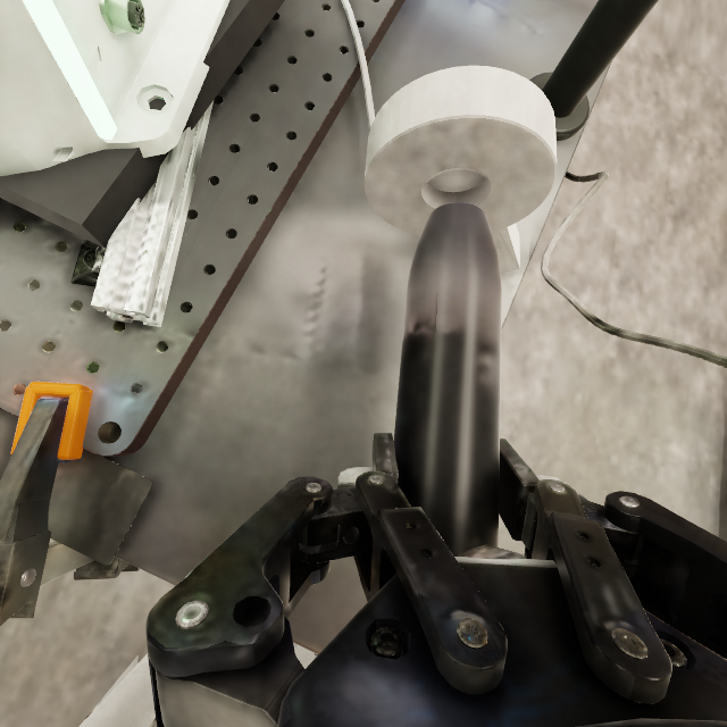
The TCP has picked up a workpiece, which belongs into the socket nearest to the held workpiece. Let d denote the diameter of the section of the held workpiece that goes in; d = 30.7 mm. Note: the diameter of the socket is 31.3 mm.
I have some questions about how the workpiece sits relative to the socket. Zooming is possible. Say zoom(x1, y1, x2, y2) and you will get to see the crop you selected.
zoom(260, 70, 700, 510)
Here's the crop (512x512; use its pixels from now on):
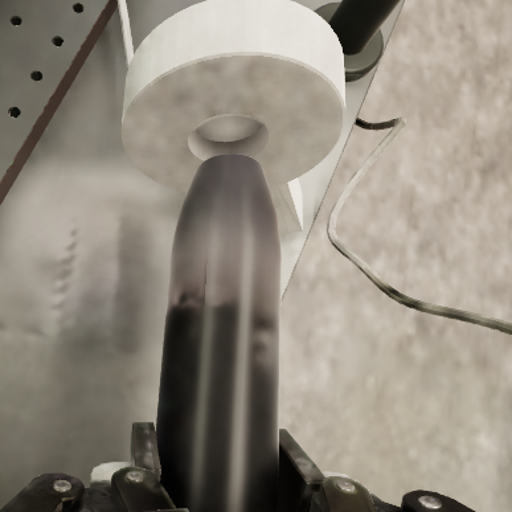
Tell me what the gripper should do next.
Shift the workpiece 1 mm left and 5 mm away from the camera. Then slide it straight in.
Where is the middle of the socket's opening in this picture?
(227, 140)
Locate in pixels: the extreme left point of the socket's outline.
(187, 143)
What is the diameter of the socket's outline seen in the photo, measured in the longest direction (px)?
81 px
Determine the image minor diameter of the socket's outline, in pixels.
50 px
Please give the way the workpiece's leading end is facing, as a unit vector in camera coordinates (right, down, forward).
[0.10, -0.96, 0.25]
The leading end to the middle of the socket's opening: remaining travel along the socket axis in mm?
17 mm
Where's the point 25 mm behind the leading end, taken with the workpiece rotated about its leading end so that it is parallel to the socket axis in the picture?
(227, 231)
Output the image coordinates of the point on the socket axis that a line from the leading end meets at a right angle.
(226, 178)
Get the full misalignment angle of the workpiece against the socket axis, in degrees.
2°
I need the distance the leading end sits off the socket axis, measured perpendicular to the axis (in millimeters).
5 mm
